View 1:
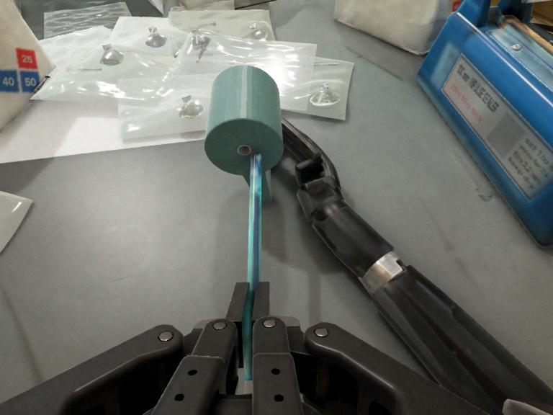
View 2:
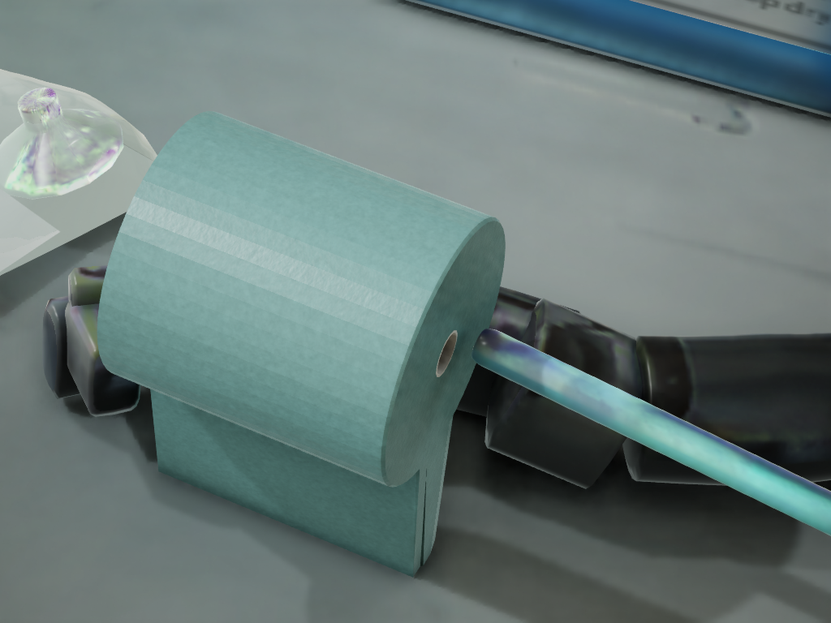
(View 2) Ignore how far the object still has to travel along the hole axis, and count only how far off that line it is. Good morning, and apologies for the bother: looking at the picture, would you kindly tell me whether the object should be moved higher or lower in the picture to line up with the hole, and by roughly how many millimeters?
Lower, by 3.9 mm
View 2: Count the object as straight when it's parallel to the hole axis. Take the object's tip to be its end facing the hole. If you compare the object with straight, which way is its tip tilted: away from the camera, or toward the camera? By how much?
Toward the camera, 2.1 degrees
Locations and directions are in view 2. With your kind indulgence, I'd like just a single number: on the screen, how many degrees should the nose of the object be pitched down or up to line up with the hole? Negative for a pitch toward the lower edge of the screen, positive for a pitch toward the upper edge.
-4.4°
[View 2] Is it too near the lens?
No
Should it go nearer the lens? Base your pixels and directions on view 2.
Yes
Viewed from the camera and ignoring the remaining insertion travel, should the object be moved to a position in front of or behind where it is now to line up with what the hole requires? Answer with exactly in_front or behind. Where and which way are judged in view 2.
in_front
